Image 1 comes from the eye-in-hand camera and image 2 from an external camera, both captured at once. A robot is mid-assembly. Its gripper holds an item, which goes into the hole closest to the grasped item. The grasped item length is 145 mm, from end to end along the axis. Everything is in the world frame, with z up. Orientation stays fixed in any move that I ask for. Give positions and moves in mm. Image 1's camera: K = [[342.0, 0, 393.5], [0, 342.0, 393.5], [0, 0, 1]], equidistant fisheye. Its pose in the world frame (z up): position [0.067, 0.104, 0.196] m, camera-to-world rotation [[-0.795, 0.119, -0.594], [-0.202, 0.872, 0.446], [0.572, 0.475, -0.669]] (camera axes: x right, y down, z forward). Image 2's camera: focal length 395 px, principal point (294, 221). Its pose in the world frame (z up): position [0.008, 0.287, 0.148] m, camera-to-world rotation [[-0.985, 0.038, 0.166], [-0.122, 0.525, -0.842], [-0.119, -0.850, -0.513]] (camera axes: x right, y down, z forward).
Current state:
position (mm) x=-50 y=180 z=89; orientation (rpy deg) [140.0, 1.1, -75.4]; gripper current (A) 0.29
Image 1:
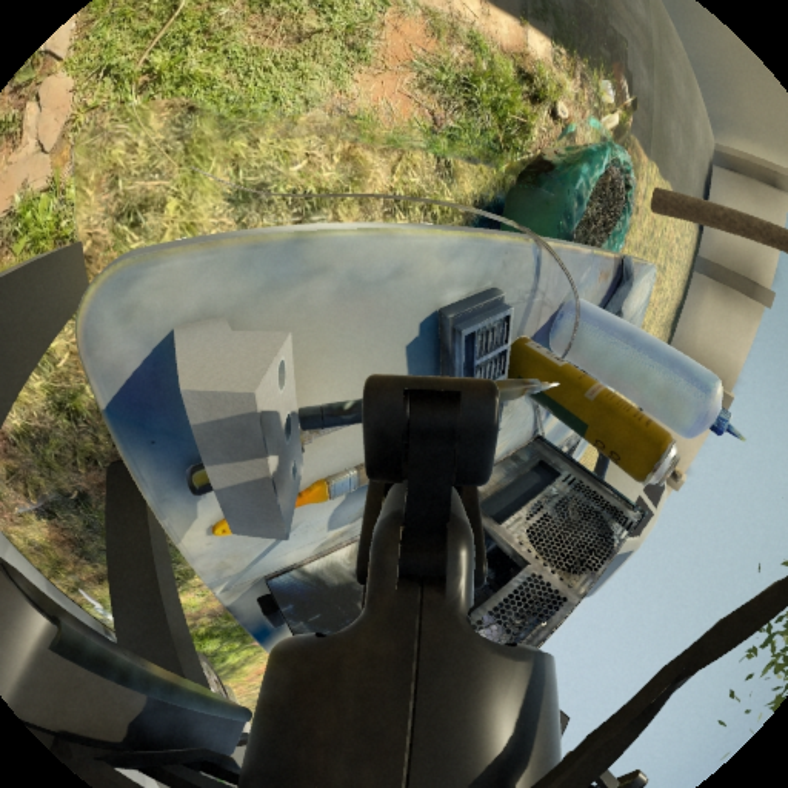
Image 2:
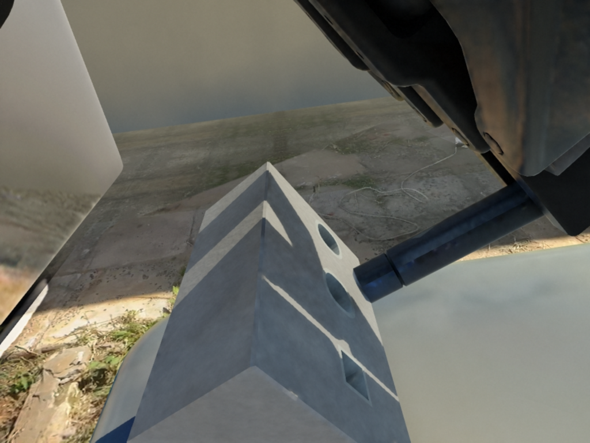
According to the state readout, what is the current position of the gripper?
x=-50 y=180 z=89
